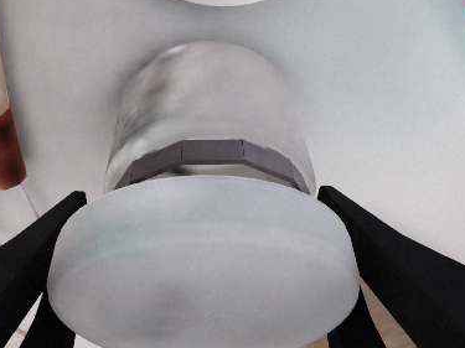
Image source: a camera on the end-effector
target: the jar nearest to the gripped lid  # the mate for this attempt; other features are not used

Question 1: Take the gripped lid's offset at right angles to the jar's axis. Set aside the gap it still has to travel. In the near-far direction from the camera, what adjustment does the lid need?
Move it farther from the camera.

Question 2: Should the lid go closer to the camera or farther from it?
Farther

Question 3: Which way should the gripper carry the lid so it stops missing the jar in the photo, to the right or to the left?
It should carry it to the right.

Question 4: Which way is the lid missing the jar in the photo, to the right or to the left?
It's missing it to the left.

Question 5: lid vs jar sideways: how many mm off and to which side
1.9 mm, left
